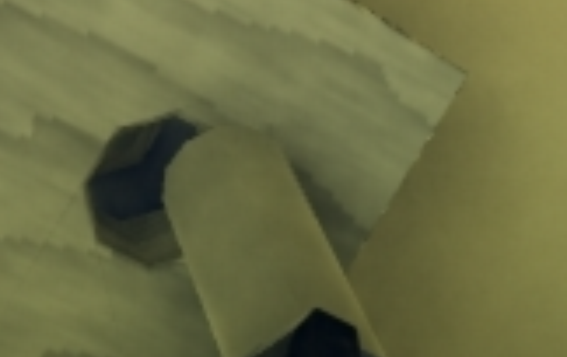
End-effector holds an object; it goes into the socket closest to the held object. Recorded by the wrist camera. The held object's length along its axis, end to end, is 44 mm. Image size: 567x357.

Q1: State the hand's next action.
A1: Tilt the object's rear end 13° toward the top of the picture, pivoting on its leading end. Shift the object 3.6 mm to the left and 1.4 mm toward the bottom of the picture. Then guide it straight in.
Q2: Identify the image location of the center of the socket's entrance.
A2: (165, 193)
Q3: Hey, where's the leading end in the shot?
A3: (225, 181)
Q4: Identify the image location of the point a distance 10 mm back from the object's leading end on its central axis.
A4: (259, 257)
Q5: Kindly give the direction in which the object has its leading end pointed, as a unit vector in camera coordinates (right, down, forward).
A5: [-0.23, -0.42, 0.88]
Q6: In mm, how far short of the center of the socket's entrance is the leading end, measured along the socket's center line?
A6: 2.9 mm
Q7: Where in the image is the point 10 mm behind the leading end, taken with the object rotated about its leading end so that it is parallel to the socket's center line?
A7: (264, 225)
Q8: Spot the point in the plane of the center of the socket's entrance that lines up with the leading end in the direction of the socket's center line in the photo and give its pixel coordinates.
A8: (215, 169)
